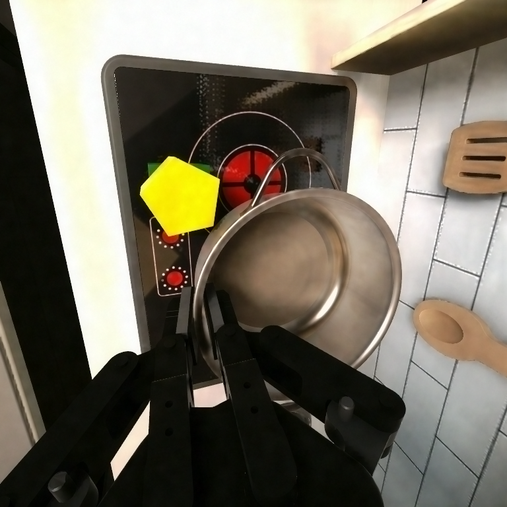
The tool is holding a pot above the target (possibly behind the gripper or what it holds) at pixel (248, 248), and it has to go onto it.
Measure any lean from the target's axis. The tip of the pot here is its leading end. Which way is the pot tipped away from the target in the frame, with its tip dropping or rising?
dropping
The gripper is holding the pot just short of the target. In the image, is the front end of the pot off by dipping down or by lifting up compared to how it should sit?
down
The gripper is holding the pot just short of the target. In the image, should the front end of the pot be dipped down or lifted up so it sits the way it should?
up
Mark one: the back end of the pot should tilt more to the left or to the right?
right
